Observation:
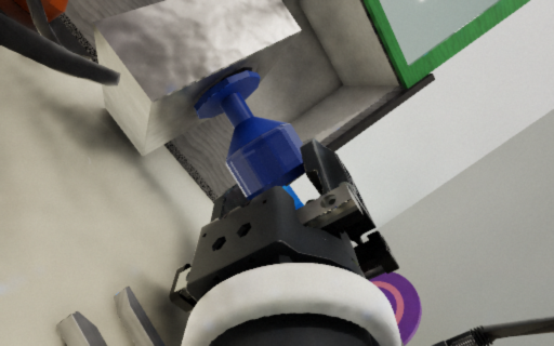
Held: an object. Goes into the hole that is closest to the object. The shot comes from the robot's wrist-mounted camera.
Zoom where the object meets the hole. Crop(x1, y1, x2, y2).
crop(130, 0, 360, 230)
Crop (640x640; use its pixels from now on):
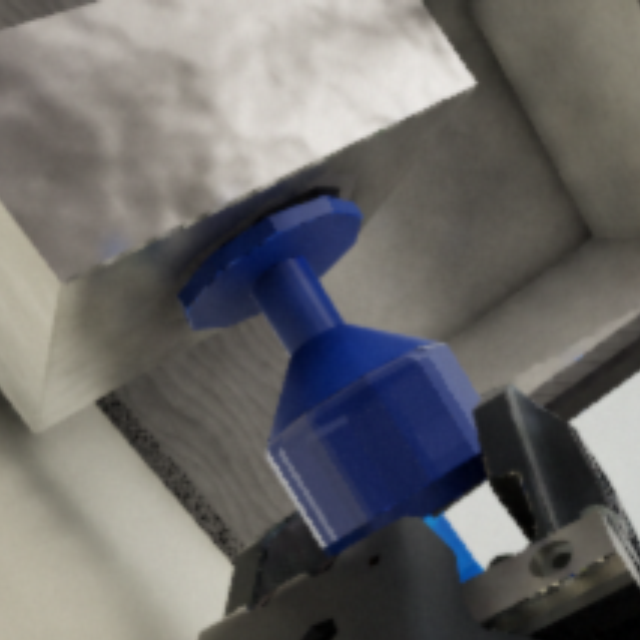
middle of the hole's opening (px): [260, 249]
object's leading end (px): [267, 258]
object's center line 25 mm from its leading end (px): [328, 358]
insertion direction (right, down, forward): [-0.58, -0.81, -0.08]
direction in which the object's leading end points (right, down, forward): [-0.52, -0.85, 0.00]
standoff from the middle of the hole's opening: 4.6 mm
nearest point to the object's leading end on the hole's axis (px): [272, 266]
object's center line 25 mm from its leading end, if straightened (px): [336, 354]
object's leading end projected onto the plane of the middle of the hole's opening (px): [254, 241]
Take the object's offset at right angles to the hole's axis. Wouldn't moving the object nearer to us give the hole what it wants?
No
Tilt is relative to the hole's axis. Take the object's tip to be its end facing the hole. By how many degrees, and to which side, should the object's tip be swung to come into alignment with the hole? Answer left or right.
4 degrees, left
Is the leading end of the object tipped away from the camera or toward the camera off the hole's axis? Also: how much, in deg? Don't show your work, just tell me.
5° away
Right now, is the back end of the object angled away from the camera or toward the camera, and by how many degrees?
Toward the camera, 5 degrees
